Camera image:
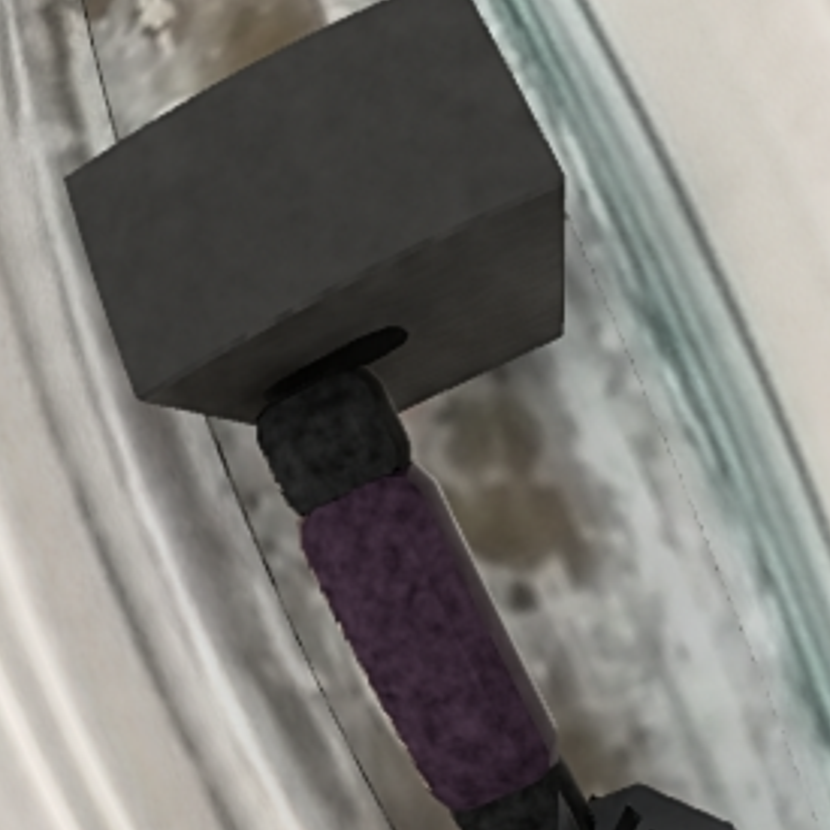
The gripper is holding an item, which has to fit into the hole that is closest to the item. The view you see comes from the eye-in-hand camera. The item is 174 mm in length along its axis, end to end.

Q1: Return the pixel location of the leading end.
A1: [307, 383]
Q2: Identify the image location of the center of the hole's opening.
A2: [336, 366]
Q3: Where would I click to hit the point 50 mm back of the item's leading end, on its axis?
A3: [468, 716]
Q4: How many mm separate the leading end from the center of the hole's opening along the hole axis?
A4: 0.9 mm
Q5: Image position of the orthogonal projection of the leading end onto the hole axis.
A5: [339, 371]
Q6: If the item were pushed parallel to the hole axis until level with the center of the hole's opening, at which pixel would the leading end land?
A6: [305, 377]
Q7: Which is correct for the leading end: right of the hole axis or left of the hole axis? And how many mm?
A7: left, 4.4 mm
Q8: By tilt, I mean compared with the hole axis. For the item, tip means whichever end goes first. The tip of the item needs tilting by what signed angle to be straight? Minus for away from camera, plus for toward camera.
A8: -7°
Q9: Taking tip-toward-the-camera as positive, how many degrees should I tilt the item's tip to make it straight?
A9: -7 degrees
